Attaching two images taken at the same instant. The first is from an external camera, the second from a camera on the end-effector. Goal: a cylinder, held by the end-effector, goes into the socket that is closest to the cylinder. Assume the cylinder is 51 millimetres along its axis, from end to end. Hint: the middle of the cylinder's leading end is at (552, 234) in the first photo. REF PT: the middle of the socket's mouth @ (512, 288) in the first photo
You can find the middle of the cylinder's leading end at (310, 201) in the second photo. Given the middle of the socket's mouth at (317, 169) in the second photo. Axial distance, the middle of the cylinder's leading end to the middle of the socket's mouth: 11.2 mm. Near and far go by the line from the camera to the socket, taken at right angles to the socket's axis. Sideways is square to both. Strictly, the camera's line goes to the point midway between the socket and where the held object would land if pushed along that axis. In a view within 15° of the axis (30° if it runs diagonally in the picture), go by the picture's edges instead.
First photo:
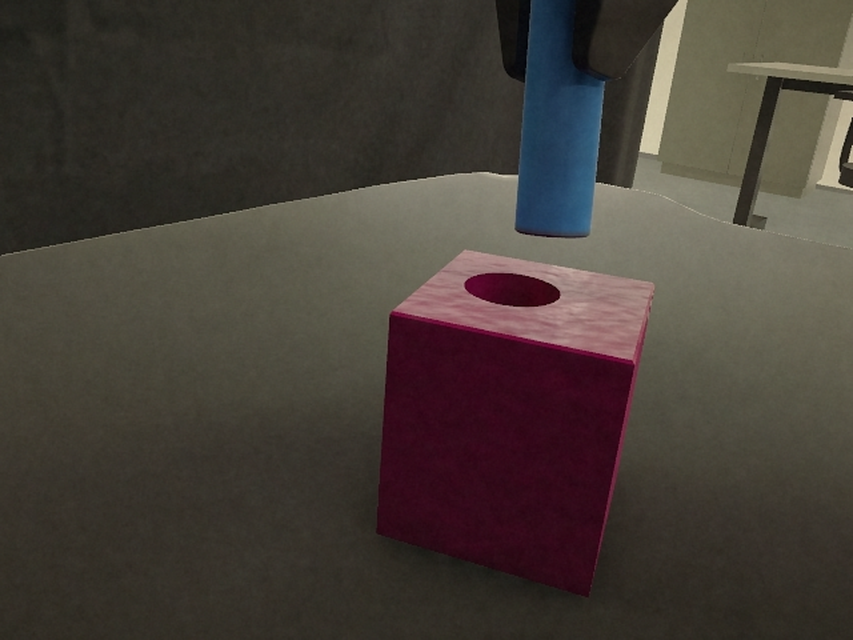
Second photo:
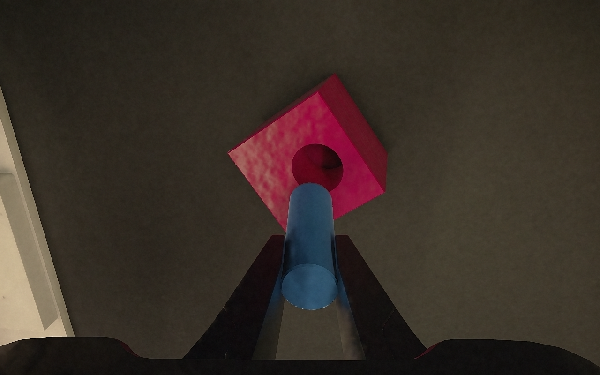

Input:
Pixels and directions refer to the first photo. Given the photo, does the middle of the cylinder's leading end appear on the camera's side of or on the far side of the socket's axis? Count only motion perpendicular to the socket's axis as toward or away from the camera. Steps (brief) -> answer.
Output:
The first photo: leading end at (552, 234), socket at (512, 288)
The second photo: leading end at (310, 201), socket at (317, 169)
Let g be the gap along the axis, d the offset away from the first photo's camera, and s the offset to the right in the first photo
s ≈ 6.9 mm
In the first photo it looks 12.5 mm out along the axis: 0.94 g + 0.33 d - 0.01 s = 12.5
In the second photo it looks 3.2 mm across the axis (right is positive): 0.94 d - 0.35 s = 3.2
Solving: g = 11.3 mm, d = 6.0 mm
Answer: Far side
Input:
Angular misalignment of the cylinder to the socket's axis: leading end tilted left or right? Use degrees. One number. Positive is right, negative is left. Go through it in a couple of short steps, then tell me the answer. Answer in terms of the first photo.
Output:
Leading end at (552, 234)
30 mm back along its center line: (564, 87)
If it were straight, that would be at (573, 87)
The difference has a component of 8.2 px left
At about 5.04 px/mm, that's 8.2 / 5.04 = 1.6 mm
Its back end leans asin(1.6 / 30) = 3° that way, so its leading end points right
Answer: 3
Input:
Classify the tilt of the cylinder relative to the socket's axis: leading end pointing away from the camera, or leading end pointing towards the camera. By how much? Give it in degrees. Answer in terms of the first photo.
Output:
10 degrees towards
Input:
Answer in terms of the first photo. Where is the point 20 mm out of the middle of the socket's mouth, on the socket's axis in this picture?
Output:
(523, 195)
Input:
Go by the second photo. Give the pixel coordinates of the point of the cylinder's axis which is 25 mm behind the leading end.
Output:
(309, 237)
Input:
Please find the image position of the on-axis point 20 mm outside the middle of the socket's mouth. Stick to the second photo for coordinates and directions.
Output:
(308, 187)
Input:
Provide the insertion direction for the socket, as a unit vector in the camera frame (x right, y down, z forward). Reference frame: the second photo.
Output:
[0.20, -0.37, 0.91]
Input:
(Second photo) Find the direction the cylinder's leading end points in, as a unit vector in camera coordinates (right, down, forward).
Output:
[0.03, -0.45, 0.89]
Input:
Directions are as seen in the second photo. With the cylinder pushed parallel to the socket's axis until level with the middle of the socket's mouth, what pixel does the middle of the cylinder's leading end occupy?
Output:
(315, 190)
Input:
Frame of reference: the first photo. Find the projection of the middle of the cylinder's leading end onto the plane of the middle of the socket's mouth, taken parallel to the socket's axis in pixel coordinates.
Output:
(545, 284)
